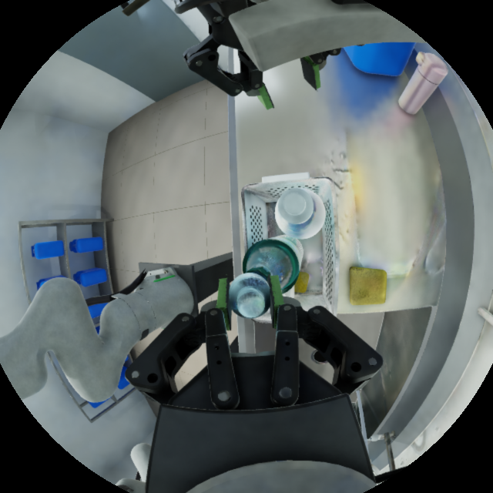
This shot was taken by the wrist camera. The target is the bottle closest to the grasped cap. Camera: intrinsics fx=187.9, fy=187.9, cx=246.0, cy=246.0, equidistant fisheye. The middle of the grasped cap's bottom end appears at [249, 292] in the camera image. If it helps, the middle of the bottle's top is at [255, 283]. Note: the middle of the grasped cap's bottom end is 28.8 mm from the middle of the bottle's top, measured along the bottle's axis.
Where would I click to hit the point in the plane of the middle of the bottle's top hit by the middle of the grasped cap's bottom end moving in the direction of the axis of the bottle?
[258, 283]

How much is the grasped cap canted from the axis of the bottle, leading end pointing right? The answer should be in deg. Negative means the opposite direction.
-20

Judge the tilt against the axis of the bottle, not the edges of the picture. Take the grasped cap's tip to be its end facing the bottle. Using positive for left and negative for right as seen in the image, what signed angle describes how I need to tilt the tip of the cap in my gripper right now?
-20°

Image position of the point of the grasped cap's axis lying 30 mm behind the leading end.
[250, 303]

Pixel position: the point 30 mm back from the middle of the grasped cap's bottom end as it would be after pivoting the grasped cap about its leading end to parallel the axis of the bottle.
[236, 305]

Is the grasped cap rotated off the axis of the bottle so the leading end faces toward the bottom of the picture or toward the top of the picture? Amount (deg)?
Down, 5 degrees

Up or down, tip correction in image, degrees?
Up 5°

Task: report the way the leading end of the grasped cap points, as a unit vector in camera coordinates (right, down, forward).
[-0.01, -0.01, 1.00]
